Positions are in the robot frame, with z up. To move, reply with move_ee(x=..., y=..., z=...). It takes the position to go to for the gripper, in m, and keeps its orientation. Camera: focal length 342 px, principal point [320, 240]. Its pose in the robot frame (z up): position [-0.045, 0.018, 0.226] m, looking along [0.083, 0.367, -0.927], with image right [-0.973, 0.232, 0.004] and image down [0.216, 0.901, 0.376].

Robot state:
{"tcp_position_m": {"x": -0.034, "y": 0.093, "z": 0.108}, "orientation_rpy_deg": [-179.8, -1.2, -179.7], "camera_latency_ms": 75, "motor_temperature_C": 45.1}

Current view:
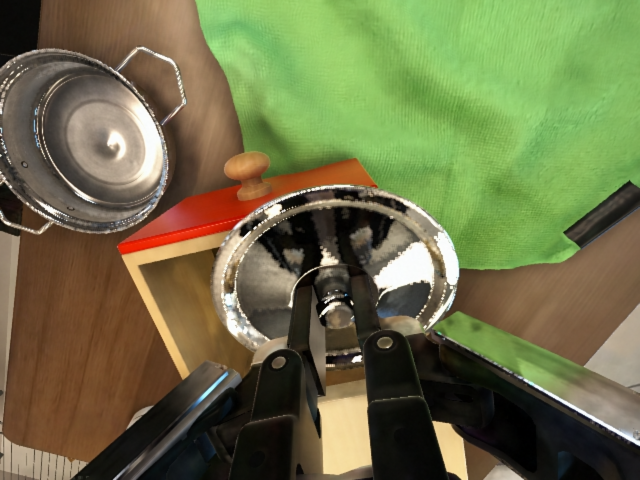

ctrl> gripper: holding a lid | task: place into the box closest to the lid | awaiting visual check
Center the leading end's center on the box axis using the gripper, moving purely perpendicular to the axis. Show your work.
Now at {"x": -0.034, "y": 0.093, "z": 0.108}
Move by {"x": 0.030, "y": 0.030, "z": 0.000}
x: -0.034 + 0.030 = -0.004
y: 0.093 + 0.030 = 0.123
z: 0.108 + 0.000 = 0.108
Final answer: move_ee(x=-0.004, y=0.123, z=0.108)

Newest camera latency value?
75 ms
